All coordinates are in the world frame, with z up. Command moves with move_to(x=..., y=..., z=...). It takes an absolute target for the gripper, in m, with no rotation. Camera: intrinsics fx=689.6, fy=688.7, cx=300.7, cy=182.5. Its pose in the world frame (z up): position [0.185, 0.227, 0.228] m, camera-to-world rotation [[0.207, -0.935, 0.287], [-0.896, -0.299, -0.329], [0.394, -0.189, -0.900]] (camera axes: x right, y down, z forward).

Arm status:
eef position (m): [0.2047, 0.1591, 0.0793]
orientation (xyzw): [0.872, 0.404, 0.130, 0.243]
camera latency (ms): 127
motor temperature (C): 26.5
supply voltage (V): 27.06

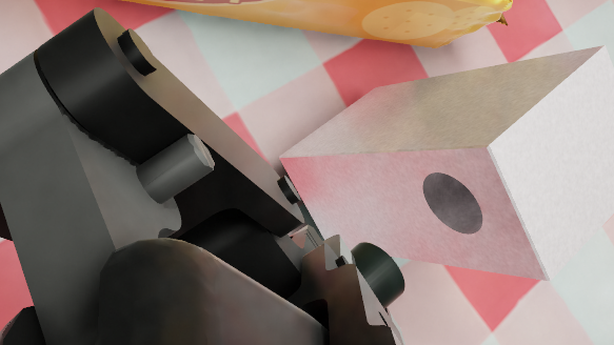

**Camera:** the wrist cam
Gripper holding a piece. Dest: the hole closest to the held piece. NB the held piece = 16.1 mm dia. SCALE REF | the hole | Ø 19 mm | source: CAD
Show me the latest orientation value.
[0.872, 0.404, 0.130, 0.243]

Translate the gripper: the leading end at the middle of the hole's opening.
move_to(x=0.2259, y=0.1435, z=0.0822)
